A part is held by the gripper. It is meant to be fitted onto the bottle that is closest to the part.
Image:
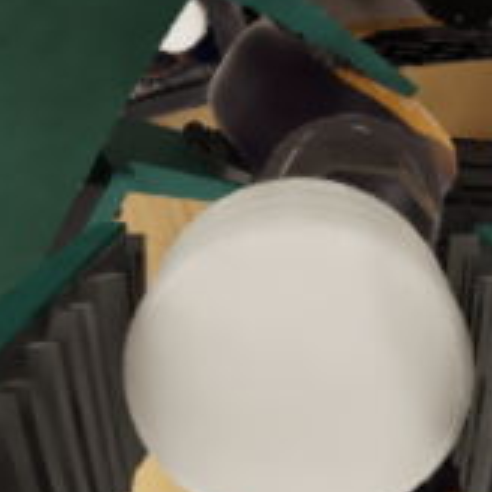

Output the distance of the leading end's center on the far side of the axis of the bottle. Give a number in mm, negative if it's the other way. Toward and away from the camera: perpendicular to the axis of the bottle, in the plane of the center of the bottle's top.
-6.1
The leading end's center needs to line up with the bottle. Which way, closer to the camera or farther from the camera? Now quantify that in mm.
Farther, 6.1 mm
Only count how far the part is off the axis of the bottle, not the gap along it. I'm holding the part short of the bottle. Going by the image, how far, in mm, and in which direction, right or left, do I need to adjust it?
9.2 mm, right
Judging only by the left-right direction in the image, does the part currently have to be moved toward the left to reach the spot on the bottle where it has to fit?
No
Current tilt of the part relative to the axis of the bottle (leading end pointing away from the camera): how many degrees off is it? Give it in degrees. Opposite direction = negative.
7
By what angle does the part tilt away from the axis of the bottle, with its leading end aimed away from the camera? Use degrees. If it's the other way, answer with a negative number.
7
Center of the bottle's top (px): [357, 243]
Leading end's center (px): [299, 321]
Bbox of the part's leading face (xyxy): [155, 177, 443, 441]
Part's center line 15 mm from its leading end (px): [298, 379]
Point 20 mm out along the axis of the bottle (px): [365, 297]
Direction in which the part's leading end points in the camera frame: [0.00, -0.40, 0.92]
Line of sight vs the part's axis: 24°
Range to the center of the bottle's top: 11.5 cm
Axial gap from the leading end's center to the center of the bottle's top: 36.1 mm
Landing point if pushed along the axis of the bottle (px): [303, 215]
